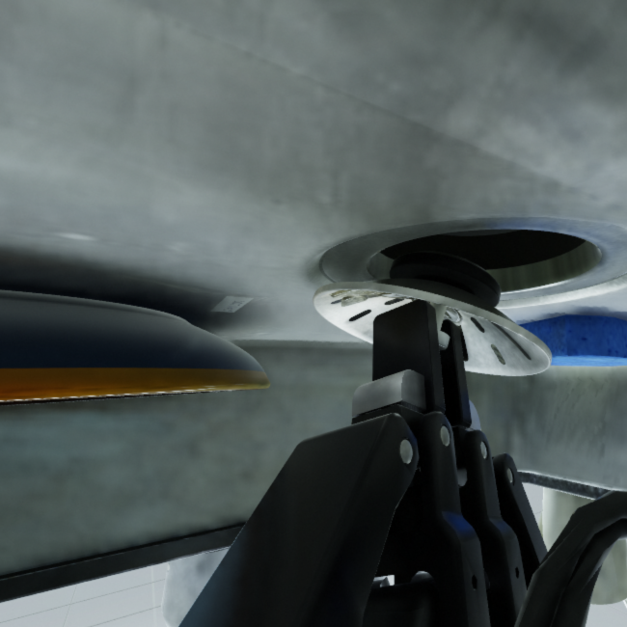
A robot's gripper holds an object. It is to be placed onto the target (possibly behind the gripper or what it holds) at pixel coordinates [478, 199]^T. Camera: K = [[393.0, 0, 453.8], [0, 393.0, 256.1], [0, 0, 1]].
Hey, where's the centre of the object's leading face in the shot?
(447, 273)
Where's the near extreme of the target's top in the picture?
(481, 139)
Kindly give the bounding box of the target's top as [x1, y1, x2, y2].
[373, 139, 586, 235]
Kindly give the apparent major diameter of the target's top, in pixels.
214 px
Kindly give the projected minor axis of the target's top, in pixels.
95 px
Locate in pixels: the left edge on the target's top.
(375, 204)
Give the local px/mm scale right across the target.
2.5
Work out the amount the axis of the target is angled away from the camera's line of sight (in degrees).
65°
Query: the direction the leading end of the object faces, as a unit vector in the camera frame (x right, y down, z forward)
[0.24, -0.87, 0.43]
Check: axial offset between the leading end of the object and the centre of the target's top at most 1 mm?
No
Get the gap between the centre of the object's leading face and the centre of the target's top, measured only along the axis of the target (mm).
30 mm
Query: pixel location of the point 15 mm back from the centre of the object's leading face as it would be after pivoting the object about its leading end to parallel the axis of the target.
(448, 313)
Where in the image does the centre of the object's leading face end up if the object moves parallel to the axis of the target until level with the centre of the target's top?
(445, 199)
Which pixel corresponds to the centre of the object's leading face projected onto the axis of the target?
(482, 272)
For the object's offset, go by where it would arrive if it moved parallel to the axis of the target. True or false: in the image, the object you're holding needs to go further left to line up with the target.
False
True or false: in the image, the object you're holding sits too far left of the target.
True
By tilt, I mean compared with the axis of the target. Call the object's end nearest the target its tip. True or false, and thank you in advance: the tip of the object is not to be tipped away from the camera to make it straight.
True
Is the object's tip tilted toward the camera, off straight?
No.
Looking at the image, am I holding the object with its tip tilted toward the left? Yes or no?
No
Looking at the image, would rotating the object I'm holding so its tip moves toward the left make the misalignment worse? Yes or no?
No
